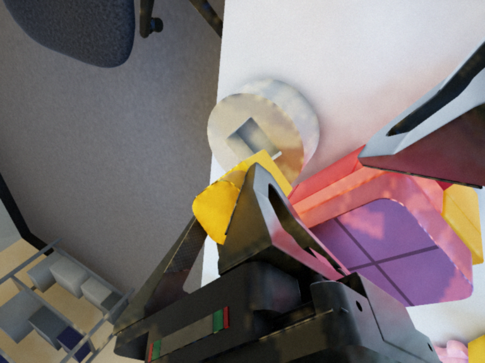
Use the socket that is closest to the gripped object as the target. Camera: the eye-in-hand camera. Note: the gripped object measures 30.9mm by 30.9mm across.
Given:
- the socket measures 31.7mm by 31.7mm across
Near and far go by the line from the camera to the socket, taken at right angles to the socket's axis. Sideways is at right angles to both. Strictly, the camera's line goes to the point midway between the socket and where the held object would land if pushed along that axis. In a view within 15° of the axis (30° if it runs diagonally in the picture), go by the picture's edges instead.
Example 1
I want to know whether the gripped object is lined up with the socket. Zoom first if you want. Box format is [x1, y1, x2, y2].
[160, 50, 400, 290]
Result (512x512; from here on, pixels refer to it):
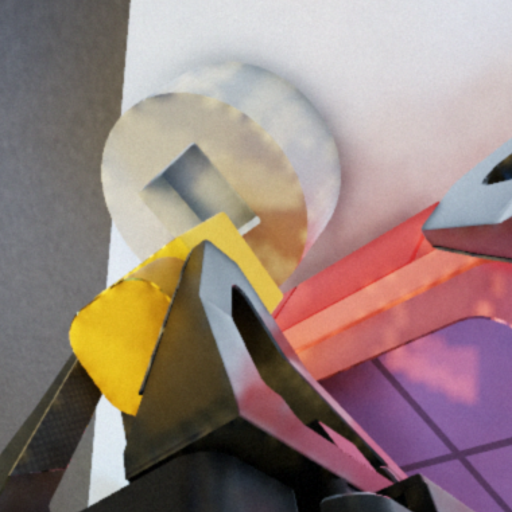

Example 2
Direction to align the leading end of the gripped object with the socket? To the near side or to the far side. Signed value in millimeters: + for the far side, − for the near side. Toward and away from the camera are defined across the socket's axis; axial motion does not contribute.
-1.7

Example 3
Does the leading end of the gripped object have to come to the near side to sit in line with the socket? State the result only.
Yes

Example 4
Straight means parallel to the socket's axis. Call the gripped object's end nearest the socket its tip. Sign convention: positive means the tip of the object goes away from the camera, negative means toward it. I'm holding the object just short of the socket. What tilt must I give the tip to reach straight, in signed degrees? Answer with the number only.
-21

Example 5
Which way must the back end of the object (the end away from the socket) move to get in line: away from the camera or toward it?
Away from the camera

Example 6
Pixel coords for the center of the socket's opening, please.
(196, 207)

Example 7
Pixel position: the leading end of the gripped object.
(213, 281)

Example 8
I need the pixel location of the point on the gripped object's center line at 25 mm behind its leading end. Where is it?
(185, 305)

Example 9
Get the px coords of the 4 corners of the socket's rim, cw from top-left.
(136, 193), (193, 140), (261, 221), (198, 265)

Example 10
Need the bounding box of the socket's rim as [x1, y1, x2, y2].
[136, 140, 261, 265]

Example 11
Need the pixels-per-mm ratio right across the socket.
3.2

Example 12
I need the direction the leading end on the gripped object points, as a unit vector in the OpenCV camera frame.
[0.35, -0.26, 0.90]

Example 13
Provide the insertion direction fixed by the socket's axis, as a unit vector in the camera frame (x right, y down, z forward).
[0.49, -0.53, 0.69]

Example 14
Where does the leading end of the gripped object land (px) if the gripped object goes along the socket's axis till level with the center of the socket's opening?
(238, 252)

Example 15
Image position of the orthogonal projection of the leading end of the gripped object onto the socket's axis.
(168, 233)
